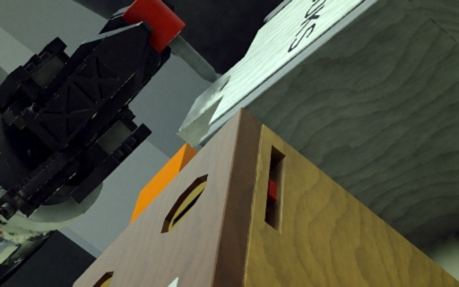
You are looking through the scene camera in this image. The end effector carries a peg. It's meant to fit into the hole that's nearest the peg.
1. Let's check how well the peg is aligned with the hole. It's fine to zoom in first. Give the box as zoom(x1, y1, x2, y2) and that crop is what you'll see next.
zoom(160, 10, 270, 120)
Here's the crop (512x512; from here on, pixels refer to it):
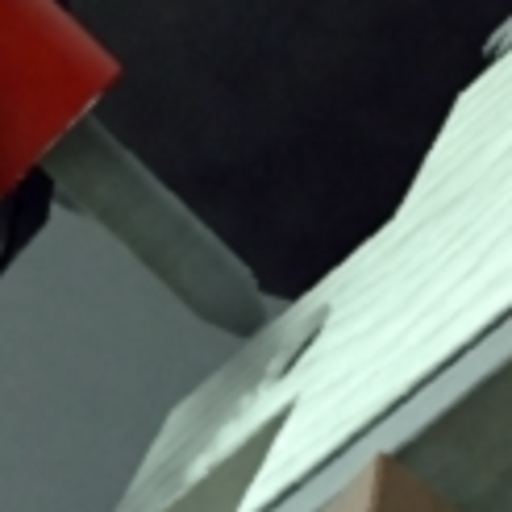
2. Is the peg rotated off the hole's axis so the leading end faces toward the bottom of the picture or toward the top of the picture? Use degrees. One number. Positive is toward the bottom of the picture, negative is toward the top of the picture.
+5
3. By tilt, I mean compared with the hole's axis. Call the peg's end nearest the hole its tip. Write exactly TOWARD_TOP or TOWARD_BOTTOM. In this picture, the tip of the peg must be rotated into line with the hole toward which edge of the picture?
TOWARD_TOP
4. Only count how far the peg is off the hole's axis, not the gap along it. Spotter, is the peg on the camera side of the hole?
No
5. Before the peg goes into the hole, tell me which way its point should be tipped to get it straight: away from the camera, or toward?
Away
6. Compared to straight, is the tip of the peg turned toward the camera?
Yes
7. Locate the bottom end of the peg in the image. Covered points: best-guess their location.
(258, 327)
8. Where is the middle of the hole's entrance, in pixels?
(294, 348)
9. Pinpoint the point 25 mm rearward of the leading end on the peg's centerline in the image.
(43, 119)
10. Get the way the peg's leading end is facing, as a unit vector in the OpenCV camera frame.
[0.72, 0.69, 0.11]
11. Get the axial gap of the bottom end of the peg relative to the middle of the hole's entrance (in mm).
1.6 mm
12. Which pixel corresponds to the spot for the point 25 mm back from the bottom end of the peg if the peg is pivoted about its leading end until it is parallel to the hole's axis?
(27, 141)
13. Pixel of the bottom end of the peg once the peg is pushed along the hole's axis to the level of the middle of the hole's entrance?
(273, 339)
